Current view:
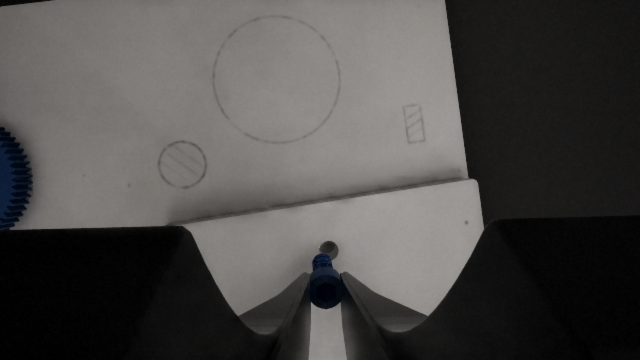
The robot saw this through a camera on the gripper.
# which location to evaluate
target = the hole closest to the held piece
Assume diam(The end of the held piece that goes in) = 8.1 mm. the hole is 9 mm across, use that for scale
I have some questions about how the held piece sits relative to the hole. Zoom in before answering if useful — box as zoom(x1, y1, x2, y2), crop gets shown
zoom(270, 210, 370, 310)
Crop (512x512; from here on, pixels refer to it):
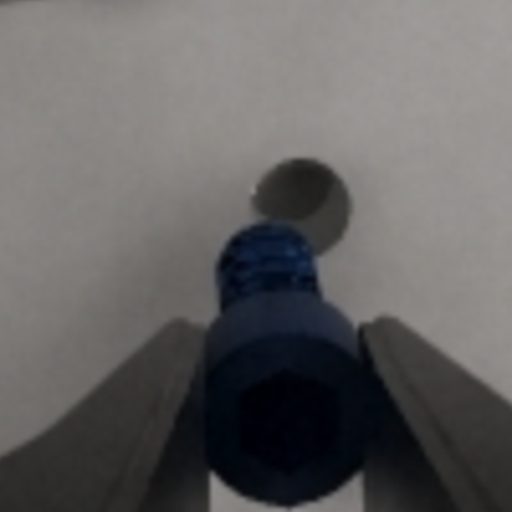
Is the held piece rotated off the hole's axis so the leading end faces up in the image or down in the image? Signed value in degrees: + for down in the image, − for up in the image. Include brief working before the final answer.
Leading end at (265, 267)
20 mm back along its center line: (280, 370)
If it were straight, that would be at (286, 339)
The difference has a component of 31.2 px down in the image
At about 13.79 px/mm, that's 31.2 / 13.79 = 2.3 mm
Its tail end leans asin(2.3 / 20) = 7° that way, so its leading end points up in the image
Answer: -7
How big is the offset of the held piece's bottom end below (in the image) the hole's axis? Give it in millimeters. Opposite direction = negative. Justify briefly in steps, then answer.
Leading end at (265, 267), hole at (300, 209)
Gap along the axis ≈ 14.3 mm
Pushed straight in, it lands at (254, 226)
Its miss has a component of 16.4 px down in the image
Scale that way ≈ 10.98 px/mm
Offset = 16.4 / 10.98 = 1.5 mm
Answer: 1.5
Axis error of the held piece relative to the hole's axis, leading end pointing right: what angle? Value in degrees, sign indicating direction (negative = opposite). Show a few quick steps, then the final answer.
Leading end at (265, 267)
20 mm back along its center line: (280, 370)
If it were straight, that would be at (286, 339)
The difference has a component of 5.9 px left
At about 13.87 px/mm, that's 5.9 / 13.87 = 0.4 mm
Its tail end leans asin(0.4 / 20) = 1° that way, so its leading end points right
Answer: 1
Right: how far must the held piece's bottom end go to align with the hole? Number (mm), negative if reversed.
4.2
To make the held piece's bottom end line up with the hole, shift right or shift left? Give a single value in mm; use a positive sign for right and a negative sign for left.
4.2
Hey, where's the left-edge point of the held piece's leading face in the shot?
(216, 267)
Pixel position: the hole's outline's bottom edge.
(300, 258)
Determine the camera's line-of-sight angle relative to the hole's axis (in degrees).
14
